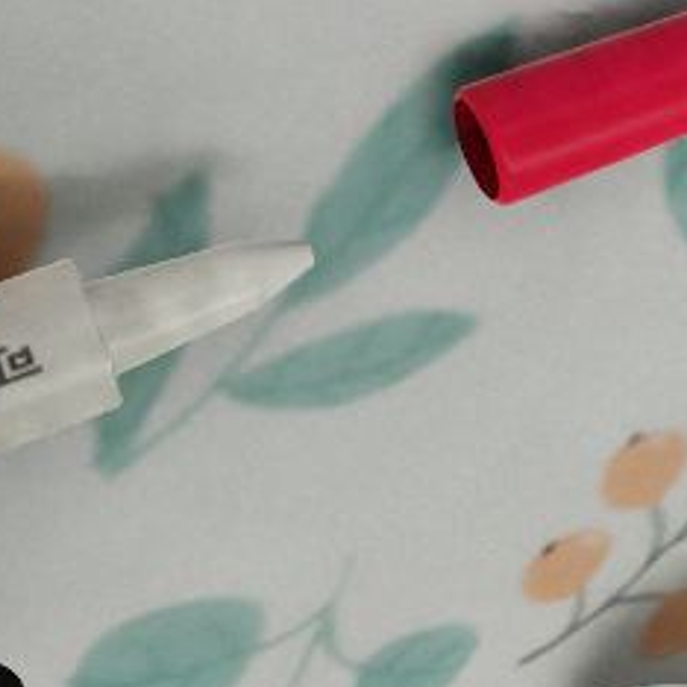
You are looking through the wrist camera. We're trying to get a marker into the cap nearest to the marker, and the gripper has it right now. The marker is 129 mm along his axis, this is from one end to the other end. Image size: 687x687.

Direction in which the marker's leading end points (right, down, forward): [0.92, -0.33, 0.22]
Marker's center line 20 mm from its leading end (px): (147, 312)
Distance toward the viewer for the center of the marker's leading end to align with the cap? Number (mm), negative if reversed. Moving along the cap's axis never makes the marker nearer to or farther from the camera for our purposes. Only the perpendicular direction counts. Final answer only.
-6.8
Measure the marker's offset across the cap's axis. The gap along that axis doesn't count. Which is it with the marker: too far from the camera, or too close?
Too close to the camera, 6.8 mm.
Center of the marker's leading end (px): (310, 251)
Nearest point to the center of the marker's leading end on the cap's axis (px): (289, 217)
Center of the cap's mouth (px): (476, 149)
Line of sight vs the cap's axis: 75 degrees
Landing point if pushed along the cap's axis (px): (503, 179)
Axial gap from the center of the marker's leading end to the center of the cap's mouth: 24.5 mm
